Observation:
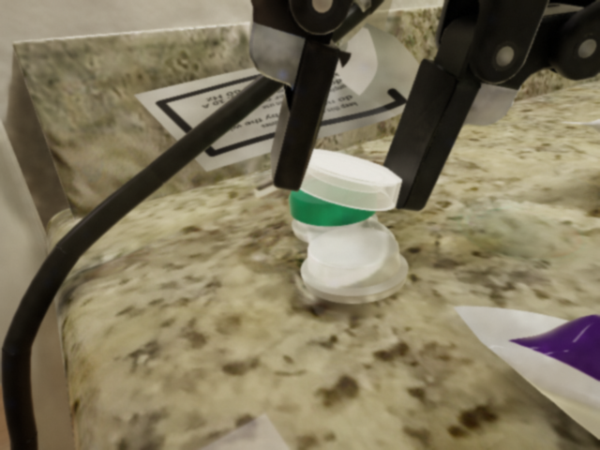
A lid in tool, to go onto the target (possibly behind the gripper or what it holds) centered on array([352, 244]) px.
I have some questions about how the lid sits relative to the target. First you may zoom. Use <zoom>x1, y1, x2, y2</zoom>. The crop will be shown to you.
<zoom>240, 110, 430, 300</zoom>
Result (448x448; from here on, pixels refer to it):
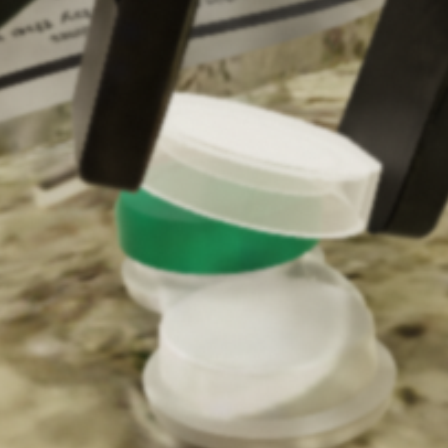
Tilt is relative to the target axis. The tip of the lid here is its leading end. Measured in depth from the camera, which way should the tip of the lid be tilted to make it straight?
Away from the camera
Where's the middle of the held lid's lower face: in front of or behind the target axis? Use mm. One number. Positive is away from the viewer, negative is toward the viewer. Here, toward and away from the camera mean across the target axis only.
3.4
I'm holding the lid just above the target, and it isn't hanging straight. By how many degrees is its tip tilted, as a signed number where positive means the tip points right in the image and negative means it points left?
-18°
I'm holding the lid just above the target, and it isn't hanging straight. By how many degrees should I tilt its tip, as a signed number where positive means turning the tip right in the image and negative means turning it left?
18°
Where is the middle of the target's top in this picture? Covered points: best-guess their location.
(264, 318)
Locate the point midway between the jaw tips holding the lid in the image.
(239, 186)
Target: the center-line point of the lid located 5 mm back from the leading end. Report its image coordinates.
(250, 148)
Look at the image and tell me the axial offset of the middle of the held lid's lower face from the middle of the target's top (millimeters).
16.5
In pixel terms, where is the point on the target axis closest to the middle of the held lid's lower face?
(259, 196)
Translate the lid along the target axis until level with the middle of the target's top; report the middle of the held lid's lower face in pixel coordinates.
(245, 306)
